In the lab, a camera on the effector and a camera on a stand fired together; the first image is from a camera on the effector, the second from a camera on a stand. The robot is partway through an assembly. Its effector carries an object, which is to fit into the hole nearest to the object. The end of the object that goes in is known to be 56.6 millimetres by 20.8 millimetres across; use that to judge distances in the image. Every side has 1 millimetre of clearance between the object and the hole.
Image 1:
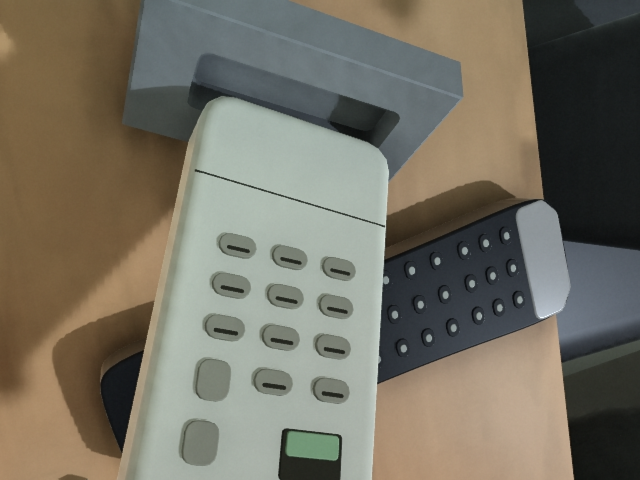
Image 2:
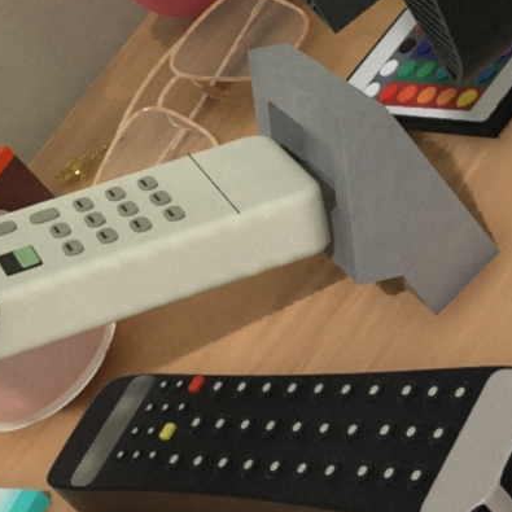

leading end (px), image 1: (292, 134)
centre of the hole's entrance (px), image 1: (294, 110)
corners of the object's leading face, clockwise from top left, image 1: (221, 88), (381, 142), (351, 172), (203, 126)
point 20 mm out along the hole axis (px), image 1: (288, 166)
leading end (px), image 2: (301, 186)
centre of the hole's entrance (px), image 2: (301, 157)
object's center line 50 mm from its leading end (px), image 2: (147, 237)
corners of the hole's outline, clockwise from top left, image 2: (266, 98), (330, 147), (338, 220), (275, 166)
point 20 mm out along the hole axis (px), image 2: (239, 171)
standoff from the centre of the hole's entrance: 1.7 mm
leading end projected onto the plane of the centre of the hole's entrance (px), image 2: (307, 184)
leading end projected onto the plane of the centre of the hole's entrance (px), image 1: (292, 129)

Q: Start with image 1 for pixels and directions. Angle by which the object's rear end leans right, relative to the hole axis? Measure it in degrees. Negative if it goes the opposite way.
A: -1

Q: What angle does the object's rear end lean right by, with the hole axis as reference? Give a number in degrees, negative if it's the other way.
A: -1

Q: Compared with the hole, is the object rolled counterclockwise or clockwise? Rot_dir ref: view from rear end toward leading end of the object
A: clockwise

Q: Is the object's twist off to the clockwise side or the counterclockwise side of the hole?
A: clockwise

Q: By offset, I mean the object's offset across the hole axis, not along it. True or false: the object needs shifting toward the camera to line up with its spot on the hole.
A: True

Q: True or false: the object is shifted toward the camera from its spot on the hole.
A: False

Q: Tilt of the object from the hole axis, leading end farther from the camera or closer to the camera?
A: closer

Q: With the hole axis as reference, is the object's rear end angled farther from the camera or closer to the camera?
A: farther
